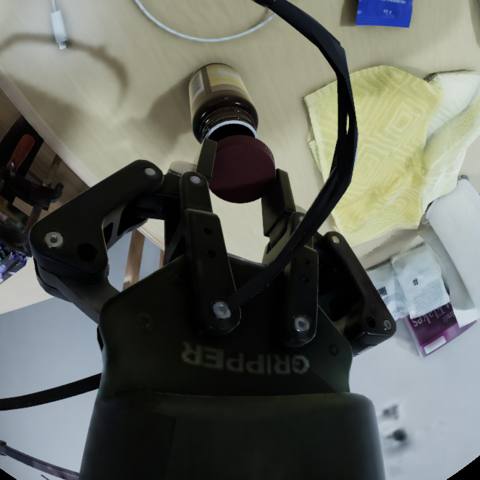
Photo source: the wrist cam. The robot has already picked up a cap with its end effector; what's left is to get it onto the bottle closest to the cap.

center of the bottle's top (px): (231, 144)
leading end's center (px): (240, 166)
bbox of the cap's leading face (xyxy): [205, 134, 274, 193]
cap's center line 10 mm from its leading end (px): (239, 175)
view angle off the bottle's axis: 39°
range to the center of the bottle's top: 17.1 cm
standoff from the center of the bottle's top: 17.4 mm
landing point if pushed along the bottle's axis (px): (234, 147)
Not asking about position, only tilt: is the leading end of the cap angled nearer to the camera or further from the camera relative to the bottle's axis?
further
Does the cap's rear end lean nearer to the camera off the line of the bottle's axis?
yes
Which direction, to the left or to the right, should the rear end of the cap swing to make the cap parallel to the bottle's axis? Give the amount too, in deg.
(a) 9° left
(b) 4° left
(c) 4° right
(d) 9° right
d
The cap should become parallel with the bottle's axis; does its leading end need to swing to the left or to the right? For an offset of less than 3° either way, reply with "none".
left
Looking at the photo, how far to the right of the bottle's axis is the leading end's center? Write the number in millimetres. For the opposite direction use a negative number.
1.7
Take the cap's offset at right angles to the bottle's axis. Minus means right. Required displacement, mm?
1.7 mm
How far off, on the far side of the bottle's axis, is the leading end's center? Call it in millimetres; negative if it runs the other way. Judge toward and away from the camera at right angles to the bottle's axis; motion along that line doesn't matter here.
3.5
